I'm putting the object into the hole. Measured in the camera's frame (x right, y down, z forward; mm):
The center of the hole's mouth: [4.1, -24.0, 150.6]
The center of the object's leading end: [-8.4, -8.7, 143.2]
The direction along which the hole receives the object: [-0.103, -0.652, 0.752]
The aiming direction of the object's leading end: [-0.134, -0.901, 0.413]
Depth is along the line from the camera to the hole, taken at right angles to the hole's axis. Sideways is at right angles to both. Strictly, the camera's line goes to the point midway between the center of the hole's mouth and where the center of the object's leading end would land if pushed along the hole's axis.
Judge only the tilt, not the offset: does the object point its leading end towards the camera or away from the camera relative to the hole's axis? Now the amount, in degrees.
Towards, 24 degrees

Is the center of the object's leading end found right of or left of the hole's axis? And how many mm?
Left, 14.7 mm

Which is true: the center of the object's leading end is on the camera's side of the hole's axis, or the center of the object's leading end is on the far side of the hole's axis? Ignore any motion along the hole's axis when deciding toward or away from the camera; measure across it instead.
Far side
